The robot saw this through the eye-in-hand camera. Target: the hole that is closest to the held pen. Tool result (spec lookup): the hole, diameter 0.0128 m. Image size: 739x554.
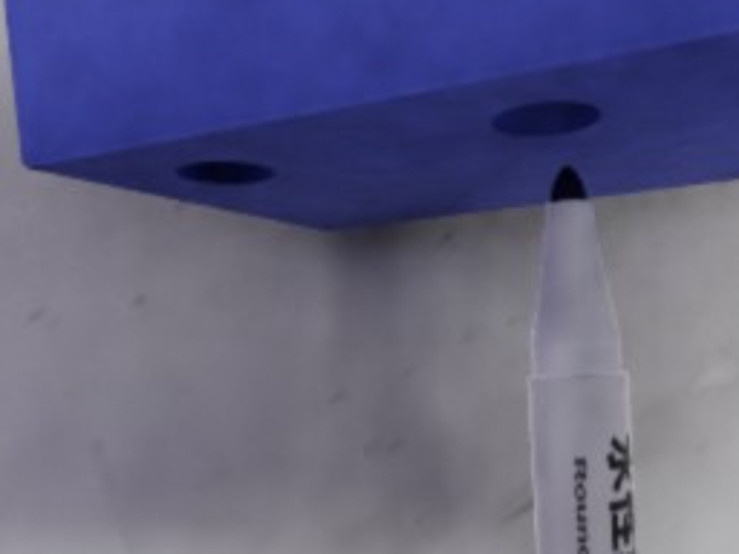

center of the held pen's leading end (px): (566, 165)
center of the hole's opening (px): (545, 120)
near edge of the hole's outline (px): (543, 102)
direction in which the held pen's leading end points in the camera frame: [-0.06, -1.00, -0.04]
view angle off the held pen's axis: 75°

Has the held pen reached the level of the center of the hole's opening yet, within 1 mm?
no
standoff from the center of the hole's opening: 3.2 mm
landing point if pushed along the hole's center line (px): (565, 139)
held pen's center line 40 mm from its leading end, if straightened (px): (583, 471)

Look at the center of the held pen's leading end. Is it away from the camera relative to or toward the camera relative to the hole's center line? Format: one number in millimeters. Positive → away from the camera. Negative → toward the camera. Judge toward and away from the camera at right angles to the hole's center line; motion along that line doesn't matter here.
9.0

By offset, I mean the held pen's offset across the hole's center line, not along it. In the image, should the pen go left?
Yes

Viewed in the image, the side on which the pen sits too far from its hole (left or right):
Right
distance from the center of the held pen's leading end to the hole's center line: 9.3 mm
